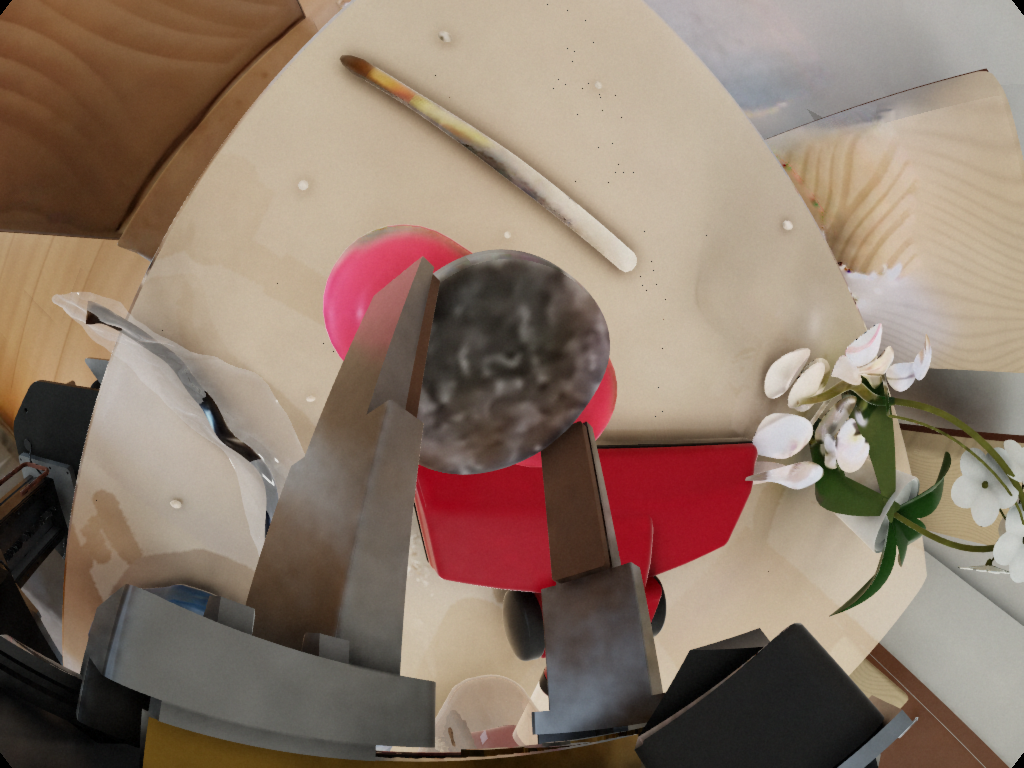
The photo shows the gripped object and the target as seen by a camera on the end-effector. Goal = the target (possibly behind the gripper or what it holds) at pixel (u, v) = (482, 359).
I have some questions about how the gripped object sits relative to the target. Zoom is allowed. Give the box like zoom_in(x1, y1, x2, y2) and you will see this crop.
zoom_in(280, 80, 740, 540)
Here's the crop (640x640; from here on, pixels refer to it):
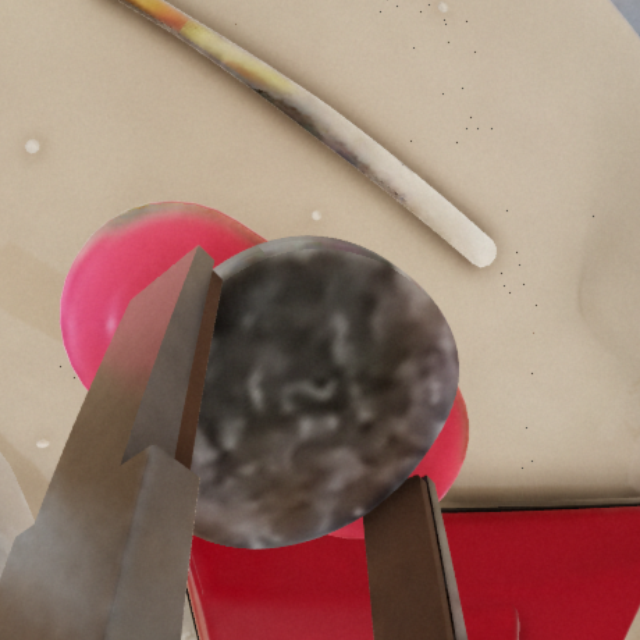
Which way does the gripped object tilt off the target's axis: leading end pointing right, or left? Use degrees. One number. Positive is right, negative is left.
-5
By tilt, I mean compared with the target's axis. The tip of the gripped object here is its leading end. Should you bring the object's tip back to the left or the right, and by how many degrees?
The right, 5°
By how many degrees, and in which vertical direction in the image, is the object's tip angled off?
14° up
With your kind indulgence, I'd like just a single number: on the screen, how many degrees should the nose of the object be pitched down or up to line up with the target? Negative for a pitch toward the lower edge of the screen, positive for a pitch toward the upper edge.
-14°
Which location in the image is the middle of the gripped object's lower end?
(293, 401)
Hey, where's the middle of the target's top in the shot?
(281, 388)
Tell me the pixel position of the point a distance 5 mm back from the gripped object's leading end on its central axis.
(300, 413)
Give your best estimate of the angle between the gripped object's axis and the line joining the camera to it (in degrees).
33
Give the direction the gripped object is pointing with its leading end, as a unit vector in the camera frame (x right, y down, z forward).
[-0.31, -0.51, 0.80]
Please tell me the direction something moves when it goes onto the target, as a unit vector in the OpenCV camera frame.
[-0.23, -0.29, 0.93]
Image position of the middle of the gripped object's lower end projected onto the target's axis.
(291, 401)
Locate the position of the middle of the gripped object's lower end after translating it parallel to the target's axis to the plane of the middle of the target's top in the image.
(283, 388)
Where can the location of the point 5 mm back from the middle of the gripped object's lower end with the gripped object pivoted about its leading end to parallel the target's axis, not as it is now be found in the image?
(298, 408)
